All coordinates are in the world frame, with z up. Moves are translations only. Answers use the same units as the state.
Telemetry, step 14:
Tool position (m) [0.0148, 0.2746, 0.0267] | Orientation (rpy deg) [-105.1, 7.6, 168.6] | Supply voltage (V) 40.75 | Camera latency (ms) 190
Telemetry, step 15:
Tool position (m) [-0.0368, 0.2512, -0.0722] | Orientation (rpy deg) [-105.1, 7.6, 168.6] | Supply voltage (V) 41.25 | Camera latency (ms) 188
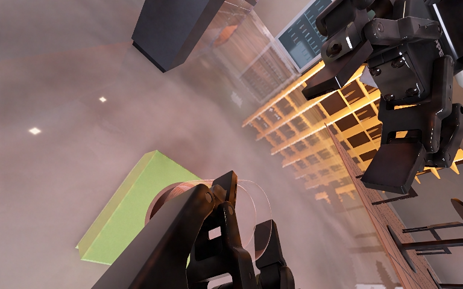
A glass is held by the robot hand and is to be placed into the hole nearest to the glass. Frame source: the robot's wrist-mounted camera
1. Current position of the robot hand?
[-0.0368, 0.2512, -0.0722]
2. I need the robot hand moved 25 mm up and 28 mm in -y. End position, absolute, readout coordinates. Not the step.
[-0.0368, 0.2232, -0.0472]
